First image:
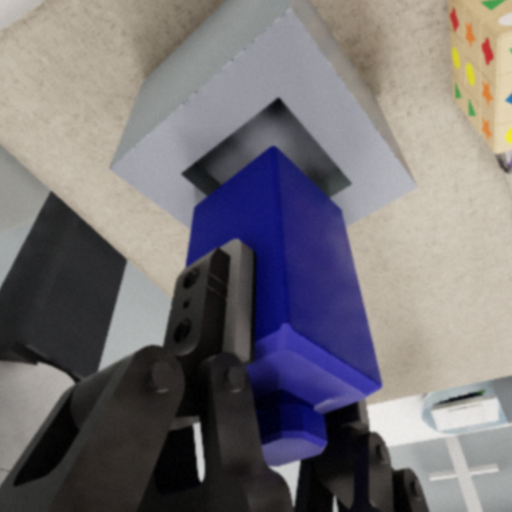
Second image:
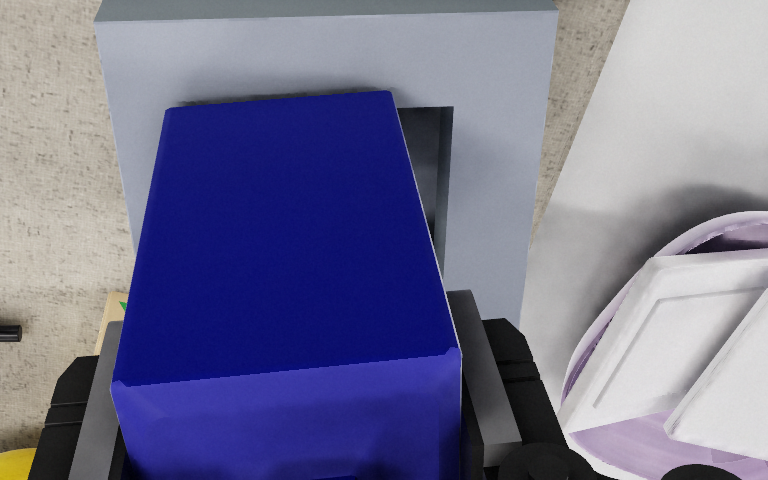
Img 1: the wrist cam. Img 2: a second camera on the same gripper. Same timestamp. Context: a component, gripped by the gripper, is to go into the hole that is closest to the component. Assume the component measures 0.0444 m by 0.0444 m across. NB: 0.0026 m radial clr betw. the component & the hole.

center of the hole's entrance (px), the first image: [267, 178]
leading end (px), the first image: [268, 208]
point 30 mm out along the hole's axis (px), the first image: [271, 230]
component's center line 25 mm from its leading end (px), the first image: [270, 252]
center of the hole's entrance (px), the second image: [335, 212]
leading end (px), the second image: [289, 193]
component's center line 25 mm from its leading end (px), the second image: [293, 264]
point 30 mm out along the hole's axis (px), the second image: [343, 297]
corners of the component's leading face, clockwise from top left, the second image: [163, 105], [392, 87], [399, 269], [198, 288]
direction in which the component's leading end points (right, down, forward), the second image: [-0.11, -0.56, 0.82]
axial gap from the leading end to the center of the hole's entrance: 4.1 mm
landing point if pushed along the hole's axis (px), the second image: [289, 183]
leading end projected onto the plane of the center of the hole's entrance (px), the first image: [268, 202]

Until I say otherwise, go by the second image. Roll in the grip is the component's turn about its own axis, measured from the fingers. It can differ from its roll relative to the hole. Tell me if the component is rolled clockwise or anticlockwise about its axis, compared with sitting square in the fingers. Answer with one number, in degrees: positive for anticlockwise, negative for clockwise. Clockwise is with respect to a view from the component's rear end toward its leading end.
0.8

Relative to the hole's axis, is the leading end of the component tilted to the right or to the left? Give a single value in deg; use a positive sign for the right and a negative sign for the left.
-0.7

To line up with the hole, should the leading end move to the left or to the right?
right

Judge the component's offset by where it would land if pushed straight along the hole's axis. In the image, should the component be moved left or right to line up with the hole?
Right

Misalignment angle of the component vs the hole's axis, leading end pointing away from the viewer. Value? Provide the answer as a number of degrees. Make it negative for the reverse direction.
0.2

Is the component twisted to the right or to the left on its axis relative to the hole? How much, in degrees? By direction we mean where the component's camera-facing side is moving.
left, 2.8°

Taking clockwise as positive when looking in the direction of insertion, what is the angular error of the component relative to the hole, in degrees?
-2.8°

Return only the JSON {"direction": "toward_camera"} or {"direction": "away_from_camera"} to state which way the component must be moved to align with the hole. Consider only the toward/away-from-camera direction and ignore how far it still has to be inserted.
{"direction": "away_from_camera"}

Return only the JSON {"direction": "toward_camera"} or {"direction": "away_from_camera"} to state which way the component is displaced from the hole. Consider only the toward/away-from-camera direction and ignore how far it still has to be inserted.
{"direction": "toward_camera"}
